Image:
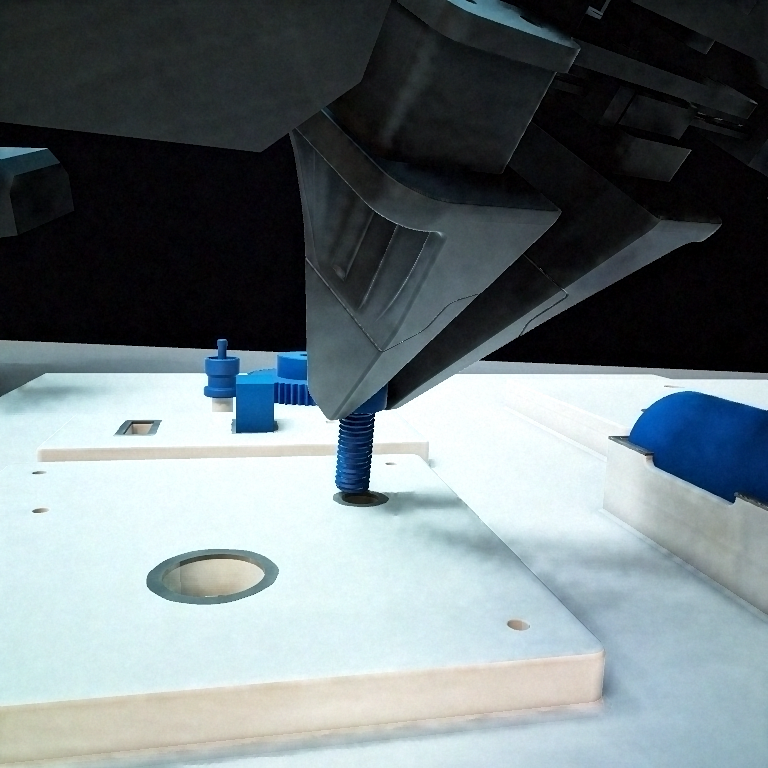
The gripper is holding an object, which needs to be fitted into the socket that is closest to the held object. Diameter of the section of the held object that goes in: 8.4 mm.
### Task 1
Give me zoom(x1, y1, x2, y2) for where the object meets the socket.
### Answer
zoom(270, 370, 440, 540)
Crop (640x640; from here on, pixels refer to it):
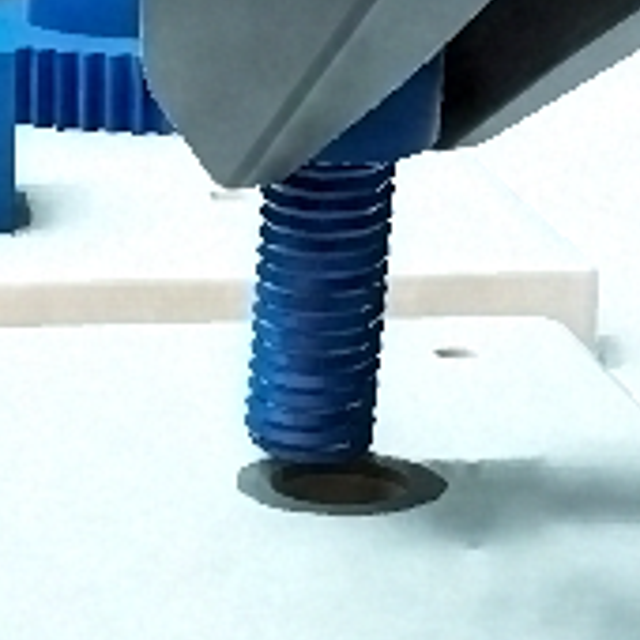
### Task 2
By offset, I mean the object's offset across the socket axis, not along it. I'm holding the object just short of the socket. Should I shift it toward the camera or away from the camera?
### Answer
I should shift it toward the camera.
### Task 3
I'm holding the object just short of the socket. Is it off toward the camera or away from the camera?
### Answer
It's off away from the camera.
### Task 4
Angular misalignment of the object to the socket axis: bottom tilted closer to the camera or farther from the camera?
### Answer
farther
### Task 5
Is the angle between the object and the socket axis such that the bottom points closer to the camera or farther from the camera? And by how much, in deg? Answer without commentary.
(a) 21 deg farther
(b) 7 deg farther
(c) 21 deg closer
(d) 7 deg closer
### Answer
b
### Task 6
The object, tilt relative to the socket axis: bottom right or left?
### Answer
left
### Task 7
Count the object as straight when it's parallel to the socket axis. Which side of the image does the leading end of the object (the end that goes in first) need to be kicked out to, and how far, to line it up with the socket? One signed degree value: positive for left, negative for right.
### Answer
-2°
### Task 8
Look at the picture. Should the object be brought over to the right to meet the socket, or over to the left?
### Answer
right
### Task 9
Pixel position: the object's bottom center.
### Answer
[308, 436]
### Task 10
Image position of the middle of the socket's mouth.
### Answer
[339, 482]
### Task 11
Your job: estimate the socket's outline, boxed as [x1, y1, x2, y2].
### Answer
[268, 460, 410, 505]
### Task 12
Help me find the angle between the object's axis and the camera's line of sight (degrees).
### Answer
65
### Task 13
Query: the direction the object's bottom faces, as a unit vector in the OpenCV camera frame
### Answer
[-0.07, 0.96, 0.27]
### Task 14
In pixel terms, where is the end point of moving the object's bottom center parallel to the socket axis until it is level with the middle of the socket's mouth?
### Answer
[307, 464]
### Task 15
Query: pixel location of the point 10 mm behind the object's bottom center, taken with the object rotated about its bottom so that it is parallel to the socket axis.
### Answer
[312, 282]
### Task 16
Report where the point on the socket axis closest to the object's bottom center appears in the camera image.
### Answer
[340, 453]
